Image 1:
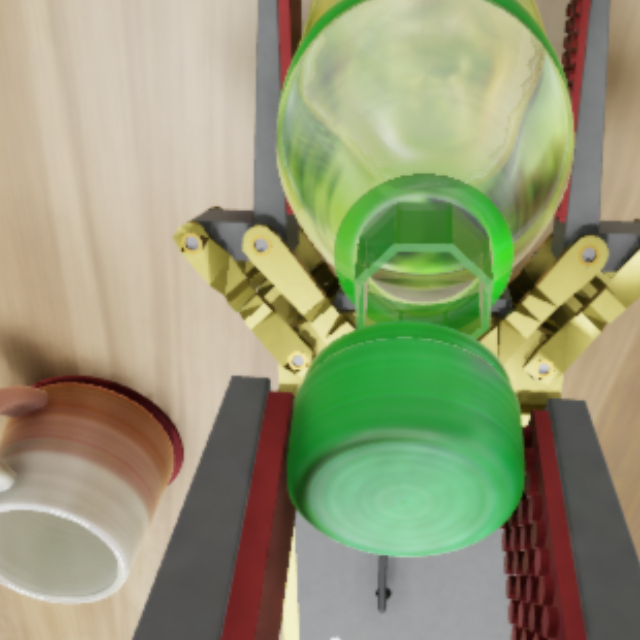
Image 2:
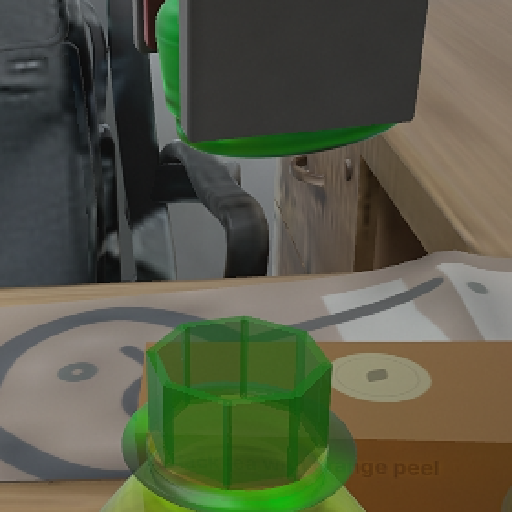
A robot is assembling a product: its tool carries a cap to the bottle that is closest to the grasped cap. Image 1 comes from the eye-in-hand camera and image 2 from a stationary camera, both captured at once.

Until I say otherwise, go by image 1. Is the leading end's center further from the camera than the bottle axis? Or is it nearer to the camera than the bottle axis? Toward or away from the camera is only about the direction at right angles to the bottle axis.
nearer
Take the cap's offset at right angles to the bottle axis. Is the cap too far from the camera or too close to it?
Too close to the camera, by 7.2 mm.
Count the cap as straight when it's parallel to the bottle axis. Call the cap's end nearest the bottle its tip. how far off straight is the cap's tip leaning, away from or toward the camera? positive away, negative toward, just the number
-6°
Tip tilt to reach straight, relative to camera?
6° away from the camera.
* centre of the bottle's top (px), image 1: (423, 305)
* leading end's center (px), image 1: (407, 398)
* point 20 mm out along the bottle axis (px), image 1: (422, 381)
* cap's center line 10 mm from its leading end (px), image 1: (405, 456)
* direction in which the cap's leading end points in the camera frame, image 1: [0.02, -0.80, 0.60]
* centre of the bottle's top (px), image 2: (236, 357)
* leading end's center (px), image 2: (291, 116)
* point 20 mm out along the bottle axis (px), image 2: (237, 222)
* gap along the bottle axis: 32.5 mm
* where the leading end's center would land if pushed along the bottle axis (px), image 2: (283, 343)
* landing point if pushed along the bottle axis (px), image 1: (410, 267)
